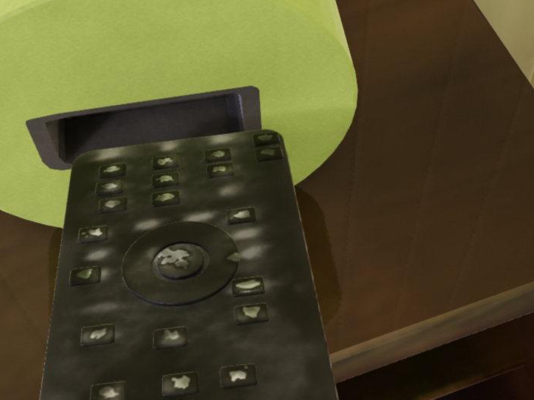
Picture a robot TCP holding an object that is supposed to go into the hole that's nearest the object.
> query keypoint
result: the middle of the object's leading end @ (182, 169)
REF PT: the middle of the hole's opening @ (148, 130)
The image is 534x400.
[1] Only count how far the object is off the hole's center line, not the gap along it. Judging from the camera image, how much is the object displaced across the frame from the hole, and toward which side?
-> 9 mm toward the right
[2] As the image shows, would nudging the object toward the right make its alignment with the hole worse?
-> Yes
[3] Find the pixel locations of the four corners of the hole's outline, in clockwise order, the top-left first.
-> (43, 120), (240, 92), (245, 139), (62, 166)
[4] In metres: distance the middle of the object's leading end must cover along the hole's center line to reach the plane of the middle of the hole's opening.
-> 0.026 m
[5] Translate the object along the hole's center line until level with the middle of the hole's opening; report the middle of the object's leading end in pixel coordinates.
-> (173, 97)
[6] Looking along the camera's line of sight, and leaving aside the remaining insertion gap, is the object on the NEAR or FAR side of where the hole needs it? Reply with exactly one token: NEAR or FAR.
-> NEAR
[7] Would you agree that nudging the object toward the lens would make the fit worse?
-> Yes
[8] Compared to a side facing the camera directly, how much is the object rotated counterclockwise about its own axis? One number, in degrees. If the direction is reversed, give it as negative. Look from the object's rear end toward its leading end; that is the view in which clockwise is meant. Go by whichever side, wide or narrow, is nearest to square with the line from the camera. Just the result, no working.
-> 6
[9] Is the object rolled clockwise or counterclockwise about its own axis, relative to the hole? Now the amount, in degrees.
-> 0 deg
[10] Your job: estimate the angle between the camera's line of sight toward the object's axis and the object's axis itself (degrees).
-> 37 deg
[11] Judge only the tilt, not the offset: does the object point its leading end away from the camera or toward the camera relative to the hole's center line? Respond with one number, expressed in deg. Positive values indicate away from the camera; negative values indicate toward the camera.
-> 21
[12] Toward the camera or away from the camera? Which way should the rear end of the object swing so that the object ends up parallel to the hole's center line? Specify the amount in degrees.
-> Away, 21 deg
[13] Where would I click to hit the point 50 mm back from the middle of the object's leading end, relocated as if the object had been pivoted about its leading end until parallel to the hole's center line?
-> (202, 338)
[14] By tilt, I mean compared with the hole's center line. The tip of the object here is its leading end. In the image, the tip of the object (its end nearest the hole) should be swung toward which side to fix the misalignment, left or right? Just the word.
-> left
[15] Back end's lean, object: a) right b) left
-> b
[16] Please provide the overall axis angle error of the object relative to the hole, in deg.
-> 21 deg
